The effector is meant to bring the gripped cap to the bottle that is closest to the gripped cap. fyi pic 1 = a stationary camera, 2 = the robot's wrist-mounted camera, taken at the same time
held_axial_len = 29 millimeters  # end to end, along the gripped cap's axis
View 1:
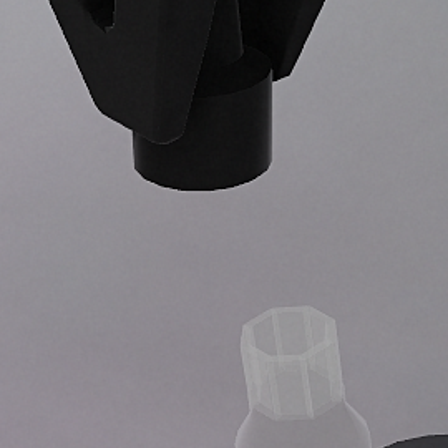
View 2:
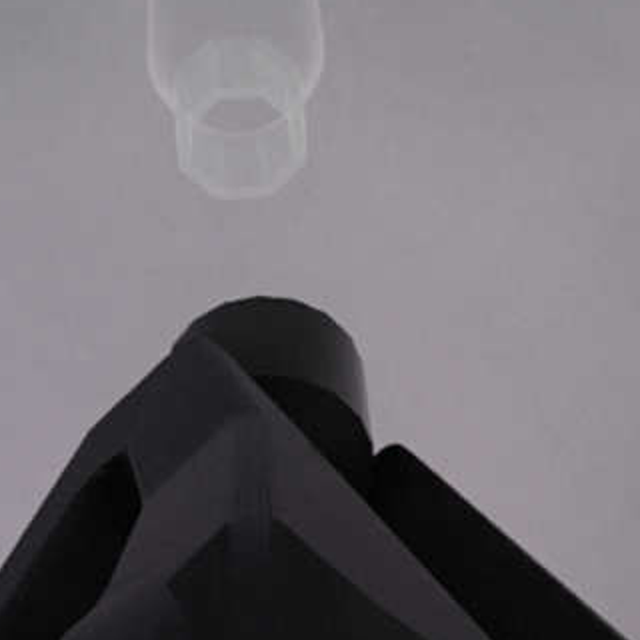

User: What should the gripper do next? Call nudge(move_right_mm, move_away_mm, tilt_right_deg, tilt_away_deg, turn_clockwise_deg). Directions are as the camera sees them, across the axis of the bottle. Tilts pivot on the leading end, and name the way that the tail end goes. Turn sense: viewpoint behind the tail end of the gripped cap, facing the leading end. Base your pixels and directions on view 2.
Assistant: nudge(-0.5, -8.1, 1, 6, 0)

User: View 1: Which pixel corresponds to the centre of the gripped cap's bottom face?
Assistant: (202, 159)

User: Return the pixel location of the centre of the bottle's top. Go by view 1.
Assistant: (287, 333)

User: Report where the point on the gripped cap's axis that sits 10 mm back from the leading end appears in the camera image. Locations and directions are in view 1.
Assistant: (199, 90)

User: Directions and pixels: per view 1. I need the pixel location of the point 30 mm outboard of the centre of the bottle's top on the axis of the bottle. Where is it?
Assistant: (263, 145)

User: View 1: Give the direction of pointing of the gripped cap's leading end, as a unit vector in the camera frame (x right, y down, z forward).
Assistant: [0.08, 0.85, 0.52]

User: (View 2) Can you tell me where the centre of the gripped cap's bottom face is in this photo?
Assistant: (263, 382)

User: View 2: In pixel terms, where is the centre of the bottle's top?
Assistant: (242, 144)

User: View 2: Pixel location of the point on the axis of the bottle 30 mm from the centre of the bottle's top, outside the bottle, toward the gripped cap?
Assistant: (253, 318)

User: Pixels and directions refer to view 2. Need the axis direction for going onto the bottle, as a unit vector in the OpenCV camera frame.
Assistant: [-0.03, -0.62, 0.78]

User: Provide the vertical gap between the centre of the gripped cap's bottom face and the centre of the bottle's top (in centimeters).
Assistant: 2.9

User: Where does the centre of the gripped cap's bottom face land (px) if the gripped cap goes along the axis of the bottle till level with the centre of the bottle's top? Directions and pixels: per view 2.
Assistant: (251, 211)

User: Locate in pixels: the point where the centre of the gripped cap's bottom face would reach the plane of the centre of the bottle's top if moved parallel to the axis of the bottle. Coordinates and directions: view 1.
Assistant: (230, 338)
